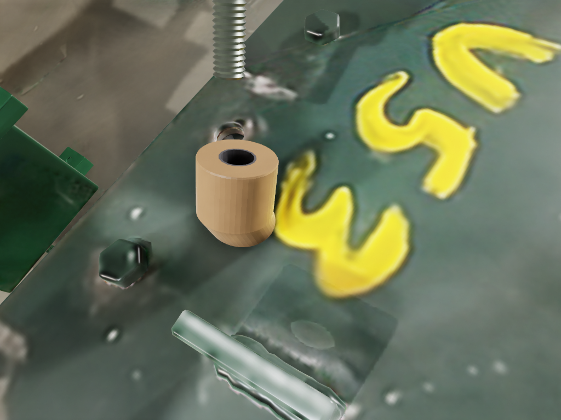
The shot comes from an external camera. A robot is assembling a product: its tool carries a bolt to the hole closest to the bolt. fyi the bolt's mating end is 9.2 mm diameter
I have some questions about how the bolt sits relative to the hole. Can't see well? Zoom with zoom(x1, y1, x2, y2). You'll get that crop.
zoom(50, 0, 350, 300)
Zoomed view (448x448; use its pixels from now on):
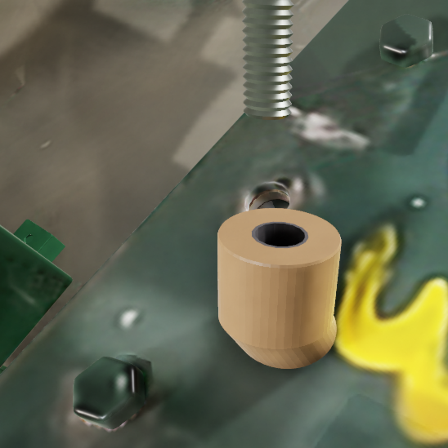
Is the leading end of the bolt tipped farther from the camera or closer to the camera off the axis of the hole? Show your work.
If it were straight, the bolt would be seen about 72° from end-on
It's seen about 78° from end-on
Its back end leans 78 - 72 = 6° farther from the camera, so its leading end points closer to the camera
Answer: closer
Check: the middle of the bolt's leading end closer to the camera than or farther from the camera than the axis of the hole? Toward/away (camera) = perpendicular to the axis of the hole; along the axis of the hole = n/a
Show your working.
Leading end at (267, 115), hole at (280, 234)
Gap along the axis ≈ 27.2 mm
Pushed straight in, it lands at (263, 239)
Its miss has a component of 6.1 px closer to the camera
Scale that way ≈ 2.14 px/mm
Offset = 6.1 / 2.14 = 2.9 mm
Answer: closer
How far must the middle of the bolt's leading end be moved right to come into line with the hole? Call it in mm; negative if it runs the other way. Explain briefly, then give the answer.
Leading end at (267, 115), hole at (280, 234)
Gap along the axis ≈ 27.2 mm
Pushed straight in, it lands at (263, 239)
Its miss has a component of 16.5 px left
Scale that way ≈ 4.6 px/mm
Offset = 16.5 / 4.6 = 3.6 mm
Answer: 3.6
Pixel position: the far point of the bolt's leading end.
(268, 110)
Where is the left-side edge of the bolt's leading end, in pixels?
(243, 114)
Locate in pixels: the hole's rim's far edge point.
(280, 223)
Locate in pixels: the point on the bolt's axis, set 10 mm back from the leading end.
(267, 60)
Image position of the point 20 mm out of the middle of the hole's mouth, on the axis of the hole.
(284, 147)
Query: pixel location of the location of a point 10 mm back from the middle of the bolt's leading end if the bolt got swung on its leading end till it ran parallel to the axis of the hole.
(269, 61)
